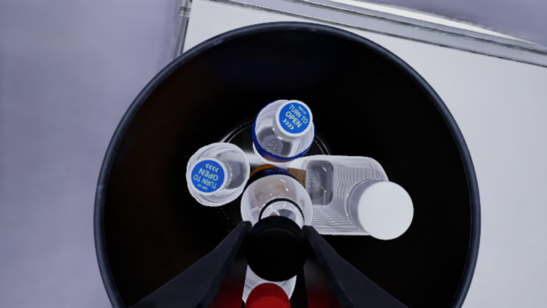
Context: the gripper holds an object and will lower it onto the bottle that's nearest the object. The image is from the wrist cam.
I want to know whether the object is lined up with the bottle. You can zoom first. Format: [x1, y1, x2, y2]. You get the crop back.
[230, 180, 330, 280]
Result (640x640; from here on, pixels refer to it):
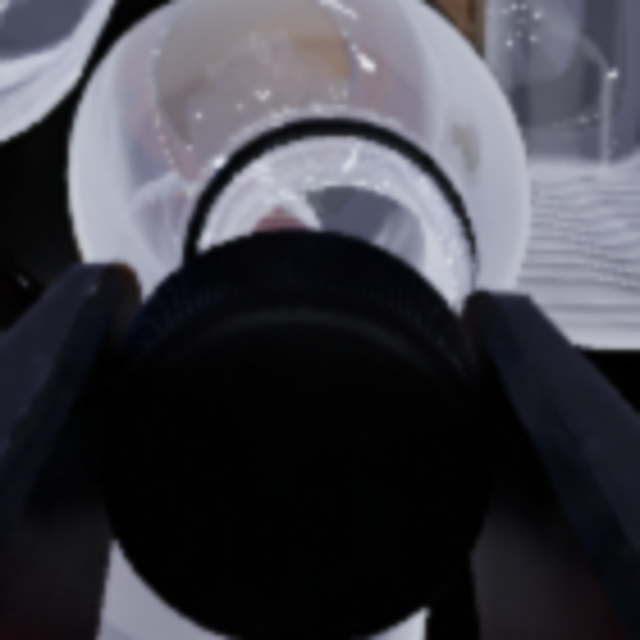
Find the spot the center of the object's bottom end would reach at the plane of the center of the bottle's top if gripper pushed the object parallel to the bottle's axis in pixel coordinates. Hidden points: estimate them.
(284, 332)
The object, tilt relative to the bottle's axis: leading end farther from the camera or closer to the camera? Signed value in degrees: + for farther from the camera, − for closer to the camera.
-10.7
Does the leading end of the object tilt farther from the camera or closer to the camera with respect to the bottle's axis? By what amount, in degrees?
closer, 10.7°
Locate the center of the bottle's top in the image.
(341, 300)
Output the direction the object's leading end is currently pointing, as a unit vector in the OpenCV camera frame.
[0.02, -0.17, 0.99]
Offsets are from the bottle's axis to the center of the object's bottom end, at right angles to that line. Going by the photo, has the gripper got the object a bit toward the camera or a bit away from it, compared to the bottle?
A bit away from the camera, 1 mm.
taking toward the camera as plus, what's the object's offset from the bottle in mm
-1 mm
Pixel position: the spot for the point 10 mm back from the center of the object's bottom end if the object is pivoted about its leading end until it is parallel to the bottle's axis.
(305, 444)
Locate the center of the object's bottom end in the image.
(296, 395)
